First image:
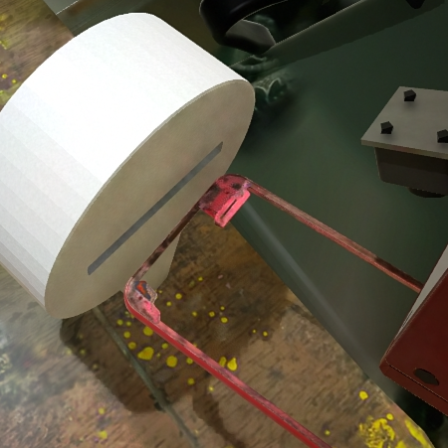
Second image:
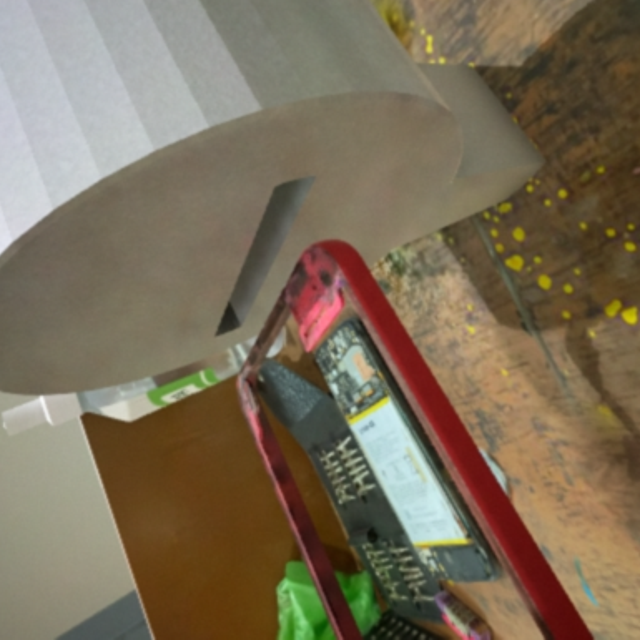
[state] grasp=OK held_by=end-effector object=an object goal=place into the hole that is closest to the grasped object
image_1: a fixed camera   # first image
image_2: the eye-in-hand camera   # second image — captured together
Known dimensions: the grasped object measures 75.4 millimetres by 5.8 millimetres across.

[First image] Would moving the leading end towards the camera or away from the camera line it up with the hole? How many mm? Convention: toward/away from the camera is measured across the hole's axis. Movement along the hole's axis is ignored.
away, 0.2 mm
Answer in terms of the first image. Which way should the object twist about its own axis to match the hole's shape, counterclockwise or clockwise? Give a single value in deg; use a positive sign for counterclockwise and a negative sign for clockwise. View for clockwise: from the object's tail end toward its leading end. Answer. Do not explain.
5
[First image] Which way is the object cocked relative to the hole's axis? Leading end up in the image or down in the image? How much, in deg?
down, 7 degrees
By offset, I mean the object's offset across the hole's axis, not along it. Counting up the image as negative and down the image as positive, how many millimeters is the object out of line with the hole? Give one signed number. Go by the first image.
+3.2 mm
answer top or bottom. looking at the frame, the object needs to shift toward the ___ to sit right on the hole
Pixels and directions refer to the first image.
top
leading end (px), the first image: [174, 229]
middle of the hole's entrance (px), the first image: [158, 205]
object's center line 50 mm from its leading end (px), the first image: [284, 303]
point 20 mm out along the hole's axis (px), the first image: [196, 237]
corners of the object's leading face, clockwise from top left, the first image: [221, 171], [219, 179], [121, 293], [121, 287]
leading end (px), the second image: [273, 318]
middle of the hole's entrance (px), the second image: [253, 275]
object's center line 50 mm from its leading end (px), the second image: [374, 525]
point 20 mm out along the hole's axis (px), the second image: [289, 347]
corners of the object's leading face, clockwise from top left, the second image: [307, 236], [331, 232], [251, 372], [233, 378]
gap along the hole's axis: 11.3 mm
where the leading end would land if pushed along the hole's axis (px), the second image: [254, 279]
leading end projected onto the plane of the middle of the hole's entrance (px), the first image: [153, 211]
